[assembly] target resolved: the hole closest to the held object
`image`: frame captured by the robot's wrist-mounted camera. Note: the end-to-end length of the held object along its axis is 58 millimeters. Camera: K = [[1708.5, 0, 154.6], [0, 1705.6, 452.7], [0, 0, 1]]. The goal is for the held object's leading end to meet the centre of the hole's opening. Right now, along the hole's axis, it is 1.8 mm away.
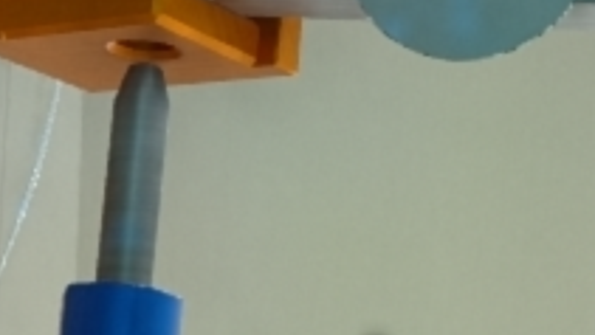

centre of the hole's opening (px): [145, 49]
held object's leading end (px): [145, 67]
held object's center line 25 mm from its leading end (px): [122, 300]
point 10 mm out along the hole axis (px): [136, 144]
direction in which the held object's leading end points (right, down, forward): [0.10, -0.99, 0.11]
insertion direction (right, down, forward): [0.09, -1.00, 0.00]
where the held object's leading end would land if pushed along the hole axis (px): [147, 50]
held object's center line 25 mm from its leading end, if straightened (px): [124, 304]
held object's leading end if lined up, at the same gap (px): [143, 66]

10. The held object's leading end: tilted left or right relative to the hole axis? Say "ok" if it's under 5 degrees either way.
ok

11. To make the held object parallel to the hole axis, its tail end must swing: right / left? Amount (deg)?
right, 0.6 degrees

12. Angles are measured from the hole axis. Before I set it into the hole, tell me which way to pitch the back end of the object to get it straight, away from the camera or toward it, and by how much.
Away from the camera by 5.8°

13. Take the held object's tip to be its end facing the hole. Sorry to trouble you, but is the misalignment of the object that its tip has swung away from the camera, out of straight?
Yes

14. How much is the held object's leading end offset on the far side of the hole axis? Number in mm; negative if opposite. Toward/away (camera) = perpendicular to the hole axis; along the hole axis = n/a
0.3
